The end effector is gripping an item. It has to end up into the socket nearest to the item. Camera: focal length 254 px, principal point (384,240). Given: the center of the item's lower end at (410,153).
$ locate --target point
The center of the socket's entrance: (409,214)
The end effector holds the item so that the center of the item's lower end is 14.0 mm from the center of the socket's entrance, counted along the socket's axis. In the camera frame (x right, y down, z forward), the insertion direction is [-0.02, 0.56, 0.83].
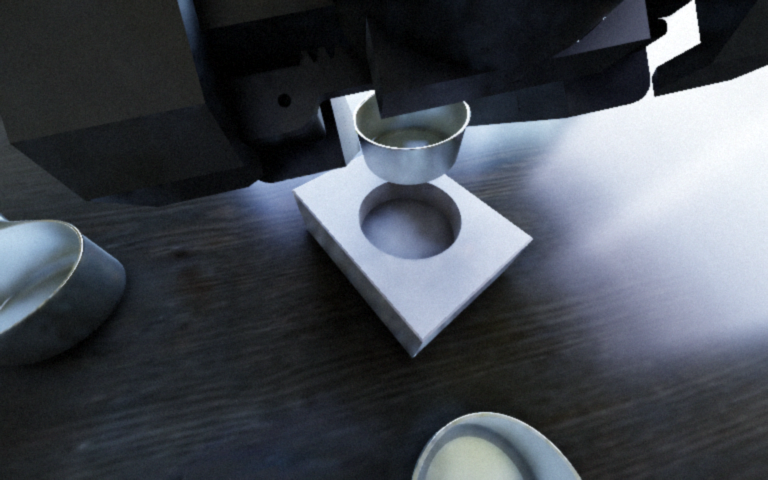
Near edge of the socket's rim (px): (404,258)
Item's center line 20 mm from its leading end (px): (410,122)
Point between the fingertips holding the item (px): (403,131)
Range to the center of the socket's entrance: 14.5 cm
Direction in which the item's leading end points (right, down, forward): [0.09, 0.55, 0.83]
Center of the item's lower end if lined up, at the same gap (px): (412,197)
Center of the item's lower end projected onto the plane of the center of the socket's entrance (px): (407,172)
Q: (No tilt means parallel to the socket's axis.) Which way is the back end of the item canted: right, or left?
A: It's canted left.
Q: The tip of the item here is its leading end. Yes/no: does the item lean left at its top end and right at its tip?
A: yes
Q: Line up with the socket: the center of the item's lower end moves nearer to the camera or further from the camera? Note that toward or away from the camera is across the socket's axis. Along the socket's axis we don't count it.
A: Nearer
